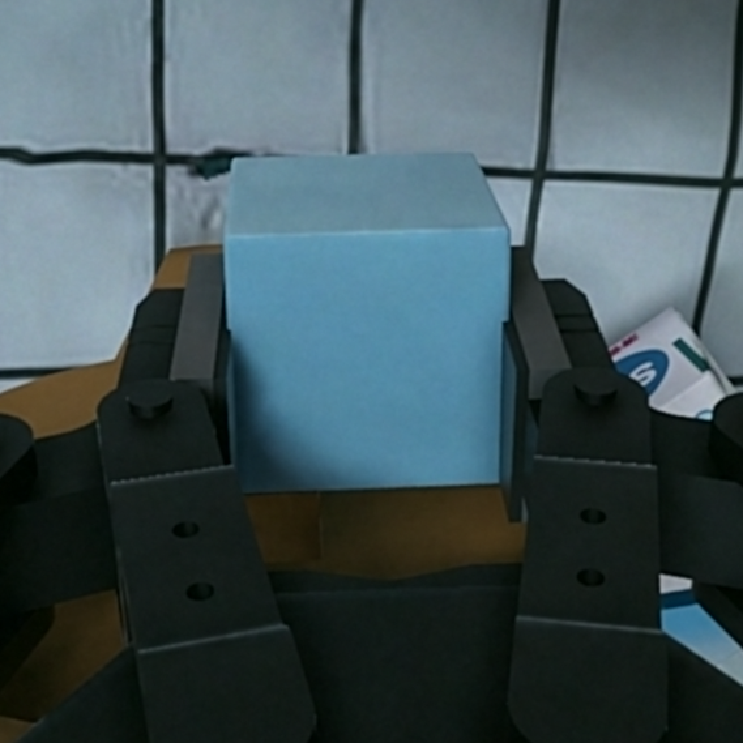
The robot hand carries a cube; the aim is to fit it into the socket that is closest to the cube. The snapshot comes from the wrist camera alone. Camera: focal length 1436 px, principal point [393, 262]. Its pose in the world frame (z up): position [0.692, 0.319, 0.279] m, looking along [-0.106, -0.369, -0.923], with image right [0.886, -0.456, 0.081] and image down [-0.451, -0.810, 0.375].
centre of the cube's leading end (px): [363, 428]
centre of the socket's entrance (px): [192, 493]
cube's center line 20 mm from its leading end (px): [361, 296]
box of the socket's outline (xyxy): [46, 425, 323, 575]
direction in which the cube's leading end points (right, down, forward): [0.00, 0.94, 0.34]
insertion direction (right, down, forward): [0.02, 0.93, 0.38]
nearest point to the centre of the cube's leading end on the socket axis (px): [187, 433]
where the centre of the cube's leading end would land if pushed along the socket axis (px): [364, 488]

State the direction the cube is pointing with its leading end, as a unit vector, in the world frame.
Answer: [-0.46, -0.89, 0.04]

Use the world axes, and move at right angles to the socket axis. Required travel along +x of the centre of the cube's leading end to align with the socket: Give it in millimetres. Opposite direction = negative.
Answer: -22.1

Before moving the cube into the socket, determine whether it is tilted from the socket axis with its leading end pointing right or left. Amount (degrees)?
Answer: 1° left

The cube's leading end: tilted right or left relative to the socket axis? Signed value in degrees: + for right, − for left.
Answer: -1

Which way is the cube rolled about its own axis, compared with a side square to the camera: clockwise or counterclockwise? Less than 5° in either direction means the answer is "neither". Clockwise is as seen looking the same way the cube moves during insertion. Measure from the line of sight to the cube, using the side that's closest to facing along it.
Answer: neither

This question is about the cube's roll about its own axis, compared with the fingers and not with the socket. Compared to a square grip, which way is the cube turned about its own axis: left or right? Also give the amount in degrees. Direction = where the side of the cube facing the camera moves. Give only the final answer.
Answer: 1° right

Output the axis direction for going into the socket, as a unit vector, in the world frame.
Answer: [-0.44, -0.90, 0.00]

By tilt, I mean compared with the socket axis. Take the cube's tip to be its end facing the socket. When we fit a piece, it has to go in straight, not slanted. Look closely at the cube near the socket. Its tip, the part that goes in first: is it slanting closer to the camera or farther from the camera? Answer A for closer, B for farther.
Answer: A

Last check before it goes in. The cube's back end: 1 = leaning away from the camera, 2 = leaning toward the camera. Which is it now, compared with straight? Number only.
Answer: 1

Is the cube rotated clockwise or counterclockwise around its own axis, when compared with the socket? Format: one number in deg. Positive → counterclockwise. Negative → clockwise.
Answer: 0
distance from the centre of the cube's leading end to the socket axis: 24.7 mm
